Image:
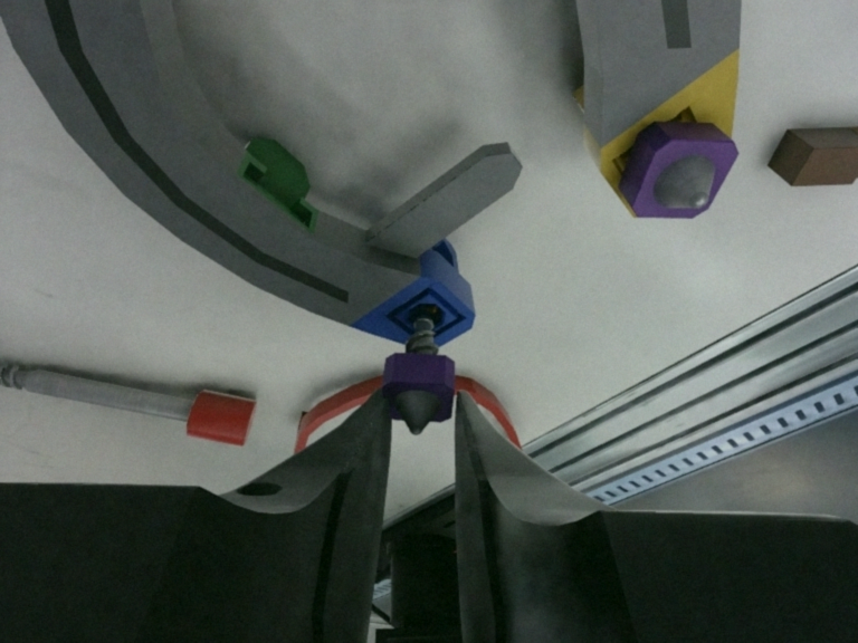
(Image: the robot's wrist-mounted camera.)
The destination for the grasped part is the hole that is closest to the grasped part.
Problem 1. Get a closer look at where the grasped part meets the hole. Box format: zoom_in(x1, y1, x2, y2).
zoom_in(350, 280, 470, 400)
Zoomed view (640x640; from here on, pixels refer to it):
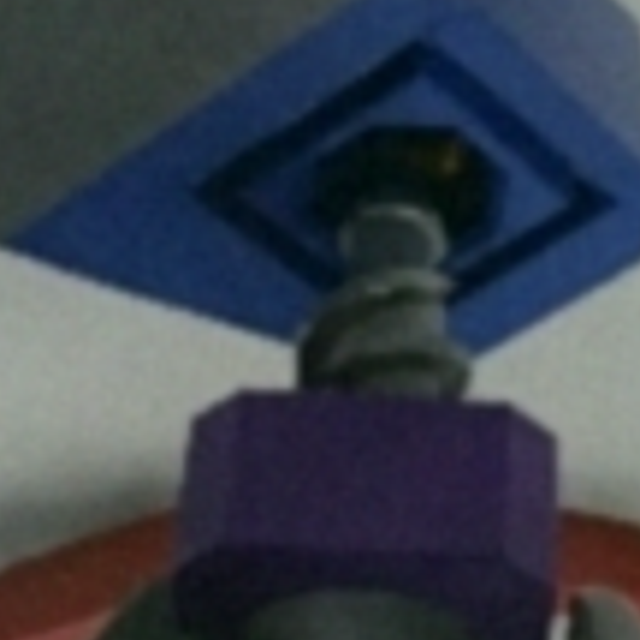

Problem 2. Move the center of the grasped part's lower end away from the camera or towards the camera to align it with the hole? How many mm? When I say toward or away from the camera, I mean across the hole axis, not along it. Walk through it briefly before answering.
Leading end at (394, 211), hole at (403, 199)
Gap along the axis ≈ 0.5 mm
Pushed straight in, it lands at (394, 206)
Its miss has a component of 5.7 px away from the camera
Scale that way ≈ 10.83 px/mm
Offset = 5.7 / 10.83 = 0.5 mm
Final answer: 0.5 mm towards

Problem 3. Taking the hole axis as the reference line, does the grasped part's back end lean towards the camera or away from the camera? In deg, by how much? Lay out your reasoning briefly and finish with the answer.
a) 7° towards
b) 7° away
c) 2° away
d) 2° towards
If it were straight, the grasped part would be seen about 45° from end-on
It's seen about 47° from end-on
Its back end leans 47 - 45 = 2° away from the camera, so its leading end points towards the camera
Final answer: c

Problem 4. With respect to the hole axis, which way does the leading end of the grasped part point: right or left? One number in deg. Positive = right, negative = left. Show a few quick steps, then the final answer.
Leading end at (394, 211)
30 mm back along its center line: (366, 599)
If it were straight, that would be at (413, 589)
The difference has a component of 48.0 px left
At about 17.54 px/mm, that's 48.0 / 17.54 = 2.7 mm
Its back end leans asin(2.7 / 30) = 5° that way, so its leading end points right
Final answer: 5

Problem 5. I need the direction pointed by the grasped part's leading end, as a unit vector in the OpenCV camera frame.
[0.05, -0.74, 0.68]

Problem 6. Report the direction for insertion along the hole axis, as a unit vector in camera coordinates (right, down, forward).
[-0.04, -0.71, 0.70]

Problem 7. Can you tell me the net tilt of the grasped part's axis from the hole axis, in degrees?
5
